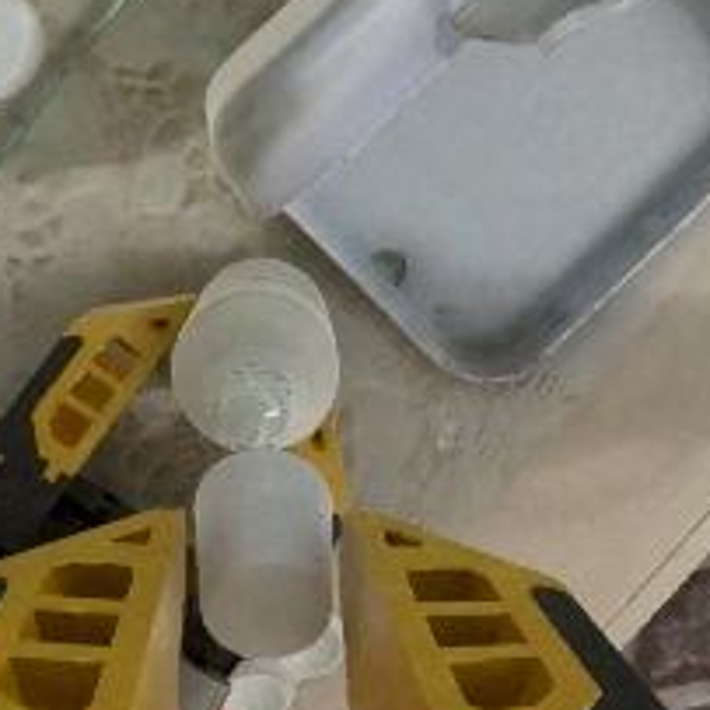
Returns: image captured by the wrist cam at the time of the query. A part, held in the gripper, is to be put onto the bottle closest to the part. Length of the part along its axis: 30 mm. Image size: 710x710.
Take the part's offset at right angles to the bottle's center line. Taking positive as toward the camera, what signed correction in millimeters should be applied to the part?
+4.5 mm
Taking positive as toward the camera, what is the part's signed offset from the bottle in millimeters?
-4.5 mm
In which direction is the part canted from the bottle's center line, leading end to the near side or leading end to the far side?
Near side
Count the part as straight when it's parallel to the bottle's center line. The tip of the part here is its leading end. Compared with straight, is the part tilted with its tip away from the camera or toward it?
It's tilted with its tip toward the camera.
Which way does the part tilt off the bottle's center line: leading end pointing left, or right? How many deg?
1° left
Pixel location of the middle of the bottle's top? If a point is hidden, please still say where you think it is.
(247, 433)
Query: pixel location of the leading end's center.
(263, 506)
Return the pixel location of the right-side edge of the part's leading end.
(332, 509)
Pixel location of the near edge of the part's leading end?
(266, 446)
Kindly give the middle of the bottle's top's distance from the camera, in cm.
18.3 cm
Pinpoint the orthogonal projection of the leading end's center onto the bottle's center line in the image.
(243, 482)
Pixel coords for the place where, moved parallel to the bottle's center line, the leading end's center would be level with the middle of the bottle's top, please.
(264, 455)
